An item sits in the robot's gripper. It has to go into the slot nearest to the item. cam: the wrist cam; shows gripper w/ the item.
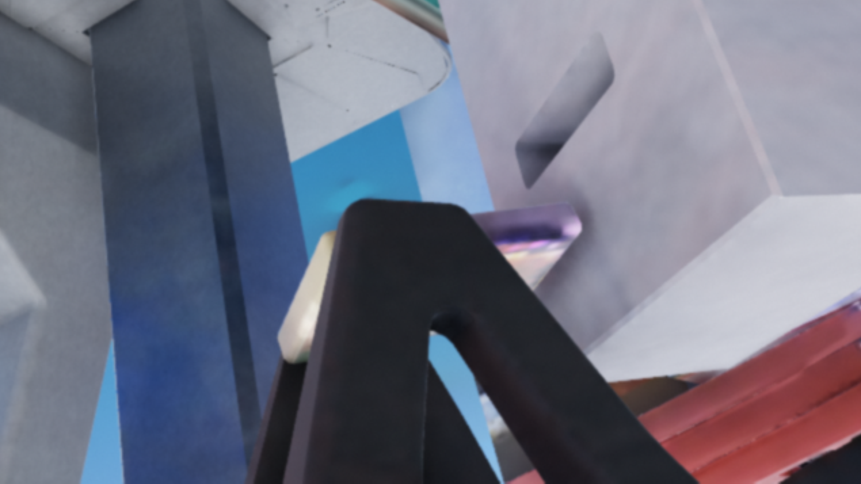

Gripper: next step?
Tilt the item's tail end 4 degrees toward the top of the picture and 7 degrees away from the viewer, pivoting on its leading end. Roll it 6 degrees clockwise, as seen from its tail end. Move the item 19.6 mm toward the top of the picture. Then guide it straight in.

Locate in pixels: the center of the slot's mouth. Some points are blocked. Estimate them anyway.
(560, 115)

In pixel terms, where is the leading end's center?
(538, 264)

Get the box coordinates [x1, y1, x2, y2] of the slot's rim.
[513, 25, 617, 193]

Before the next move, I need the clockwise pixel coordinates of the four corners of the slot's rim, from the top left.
(598, 25), (617, 77), (526, 193), (513, 146)

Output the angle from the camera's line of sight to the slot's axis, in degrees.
60 degrees

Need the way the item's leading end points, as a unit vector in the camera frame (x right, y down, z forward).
[0.87, -0.12, 0.47]

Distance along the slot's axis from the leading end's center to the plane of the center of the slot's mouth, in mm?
3.5 mm

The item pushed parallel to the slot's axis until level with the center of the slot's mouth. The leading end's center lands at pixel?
(561, 263)
